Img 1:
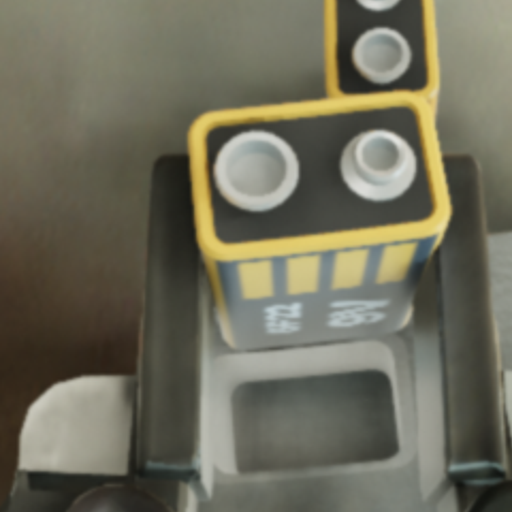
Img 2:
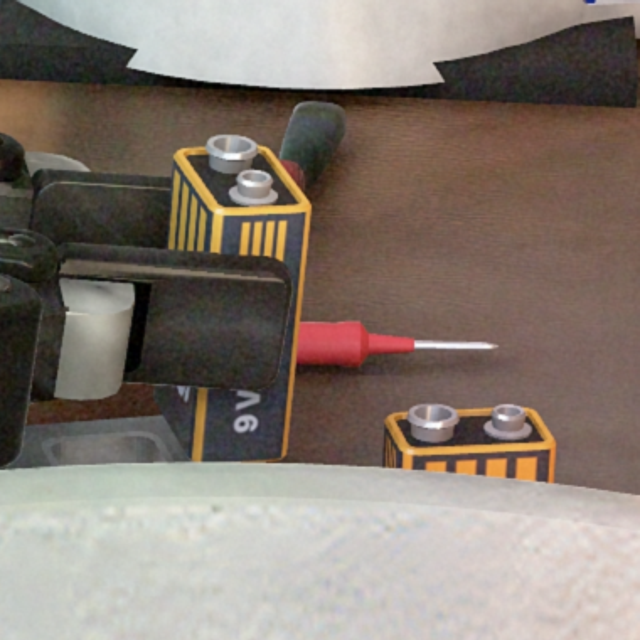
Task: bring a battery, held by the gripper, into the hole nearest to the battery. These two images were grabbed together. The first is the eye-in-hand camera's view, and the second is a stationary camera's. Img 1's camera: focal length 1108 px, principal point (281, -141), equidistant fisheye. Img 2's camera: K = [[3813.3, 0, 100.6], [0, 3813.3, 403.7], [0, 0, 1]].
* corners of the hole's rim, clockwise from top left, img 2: (47, 442), (150, 434), (189, 499), (82, 507)
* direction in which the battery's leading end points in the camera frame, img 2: [-0.07, 0.89, 0.45]
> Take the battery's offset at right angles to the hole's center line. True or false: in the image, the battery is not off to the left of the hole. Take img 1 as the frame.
True
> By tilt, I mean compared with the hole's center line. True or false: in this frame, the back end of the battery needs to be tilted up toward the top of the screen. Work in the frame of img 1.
False
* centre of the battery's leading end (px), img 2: (219, 428)
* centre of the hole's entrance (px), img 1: (303, 407)
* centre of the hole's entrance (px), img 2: (117, 470)
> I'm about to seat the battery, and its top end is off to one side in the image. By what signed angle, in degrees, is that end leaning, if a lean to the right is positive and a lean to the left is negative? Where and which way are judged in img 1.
4°
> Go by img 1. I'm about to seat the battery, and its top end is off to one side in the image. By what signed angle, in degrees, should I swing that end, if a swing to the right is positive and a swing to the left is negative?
-4°
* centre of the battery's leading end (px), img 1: (311, 286)
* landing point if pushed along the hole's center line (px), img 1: (314, 297)
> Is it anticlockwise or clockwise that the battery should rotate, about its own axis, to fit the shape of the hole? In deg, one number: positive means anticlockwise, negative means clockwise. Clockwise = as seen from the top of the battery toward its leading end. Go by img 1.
-2
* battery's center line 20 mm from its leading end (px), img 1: (313, 243)
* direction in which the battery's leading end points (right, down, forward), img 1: [0.01, 0.61, 0.79]
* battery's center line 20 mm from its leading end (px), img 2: (229, 318)
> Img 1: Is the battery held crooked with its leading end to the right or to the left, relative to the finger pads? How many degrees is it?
1° right
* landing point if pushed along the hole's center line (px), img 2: (217, 470)
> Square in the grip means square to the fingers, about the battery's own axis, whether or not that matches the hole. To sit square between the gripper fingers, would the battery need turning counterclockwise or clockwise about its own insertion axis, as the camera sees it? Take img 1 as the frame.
Clockwise
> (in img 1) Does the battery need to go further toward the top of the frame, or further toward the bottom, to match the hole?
Further toward the bottom
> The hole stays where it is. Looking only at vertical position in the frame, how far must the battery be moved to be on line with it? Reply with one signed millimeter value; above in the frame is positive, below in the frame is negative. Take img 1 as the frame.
-16.5 mm
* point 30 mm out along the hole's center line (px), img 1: (286, 379)
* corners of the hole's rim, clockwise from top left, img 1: (204, 356), (391, 338), (405, 457), (212, 475)
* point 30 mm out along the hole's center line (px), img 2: (120, 300)
